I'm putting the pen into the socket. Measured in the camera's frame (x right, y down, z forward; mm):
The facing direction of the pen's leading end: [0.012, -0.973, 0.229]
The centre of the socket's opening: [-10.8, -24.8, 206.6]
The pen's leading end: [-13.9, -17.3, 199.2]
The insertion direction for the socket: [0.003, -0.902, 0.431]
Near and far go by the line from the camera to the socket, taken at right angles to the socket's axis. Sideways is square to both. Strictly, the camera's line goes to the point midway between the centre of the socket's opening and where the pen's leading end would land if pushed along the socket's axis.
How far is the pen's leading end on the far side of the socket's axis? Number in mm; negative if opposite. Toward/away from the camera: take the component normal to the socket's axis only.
-3

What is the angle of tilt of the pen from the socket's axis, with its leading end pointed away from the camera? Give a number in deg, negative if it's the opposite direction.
-12

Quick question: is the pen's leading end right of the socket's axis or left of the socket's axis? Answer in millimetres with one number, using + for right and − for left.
-3

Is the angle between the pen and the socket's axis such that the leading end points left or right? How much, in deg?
0°
